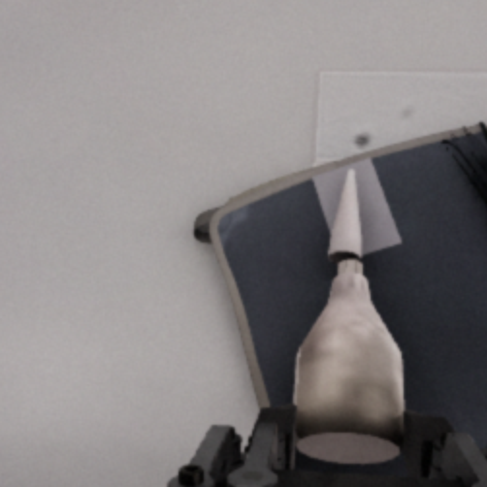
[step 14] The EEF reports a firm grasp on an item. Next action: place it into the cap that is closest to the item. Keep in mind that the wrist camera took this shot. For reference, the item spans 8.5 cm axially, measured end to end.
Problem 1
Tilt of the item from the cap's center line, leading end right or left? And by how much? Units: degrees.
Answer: left, 3°
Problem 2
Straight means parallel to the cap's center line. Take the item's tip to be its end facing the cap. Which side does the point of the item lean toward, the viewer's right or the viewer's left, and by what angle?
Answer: The viewer's left, 3°
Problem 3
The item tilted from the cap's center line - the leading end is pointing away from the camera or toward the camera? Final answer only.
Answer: away
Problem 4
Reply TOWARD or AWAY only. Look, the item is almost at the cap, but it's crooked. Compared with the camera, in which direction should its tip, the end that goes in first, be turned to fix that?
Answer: TOWARD
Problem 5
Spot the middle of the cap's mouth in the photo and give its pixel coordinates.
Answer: (344, 258)
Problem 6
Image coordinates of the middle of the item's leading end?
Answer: (350, 266)
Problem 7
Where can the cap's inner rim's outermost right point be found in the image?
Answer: (358, 259)
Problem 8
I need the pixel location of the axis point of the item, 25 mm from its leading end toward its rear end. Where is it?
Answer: (349, 312)
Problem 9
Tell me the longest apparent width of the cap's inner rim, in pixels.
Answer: 28 px
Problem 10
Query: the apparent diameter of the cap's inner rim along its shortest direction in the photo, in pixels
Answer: 13 px
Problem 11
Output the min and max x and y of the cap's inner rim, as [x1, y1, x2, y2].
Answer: [330, 251, 358, 264]
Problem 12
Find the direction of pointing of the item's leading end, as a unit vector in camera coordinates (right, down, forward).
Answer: [0.09, -0.83, 0.55]
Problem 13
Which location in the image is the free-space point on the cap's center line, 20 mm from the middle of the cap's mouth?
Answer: (341, 296)
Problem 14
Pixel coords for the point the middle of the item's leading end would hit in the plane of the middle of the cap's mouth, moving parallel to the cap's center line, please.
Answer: (351, 256)
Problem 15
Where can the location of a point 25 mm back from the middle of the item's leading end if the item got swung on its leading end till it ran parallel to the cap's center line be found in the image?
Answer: (346, 316)
